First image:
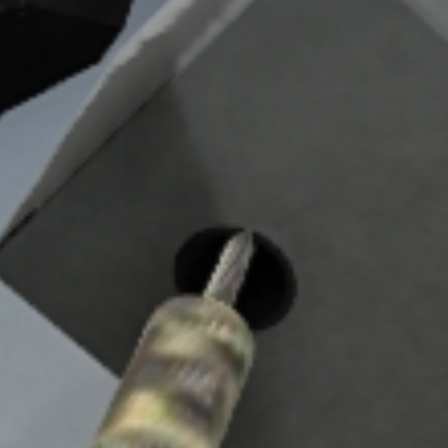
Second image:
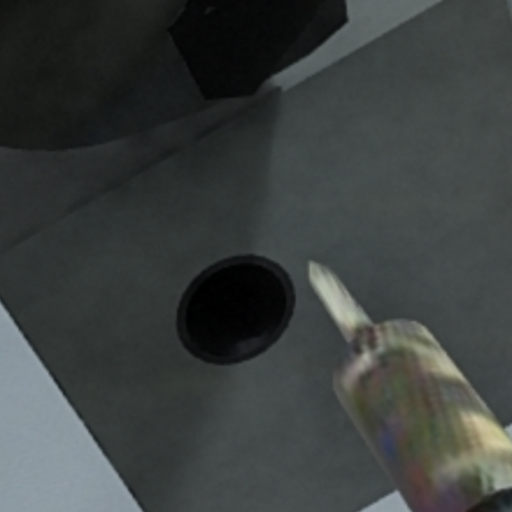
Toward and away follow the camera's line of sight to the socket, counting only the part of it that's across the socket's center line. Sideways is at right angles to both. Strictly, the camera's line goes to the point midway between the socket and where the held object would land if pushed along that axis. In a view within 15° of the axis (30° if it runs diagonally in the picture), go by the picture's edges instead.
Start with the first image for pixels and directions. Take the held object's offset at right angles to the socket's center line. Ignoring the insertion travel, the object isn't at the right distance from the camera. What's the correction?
Move it farther from the camera.
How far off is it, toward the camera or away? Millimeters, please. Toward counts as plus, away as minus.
+9 mm
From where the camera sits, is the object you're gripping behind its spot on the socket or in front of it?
In front
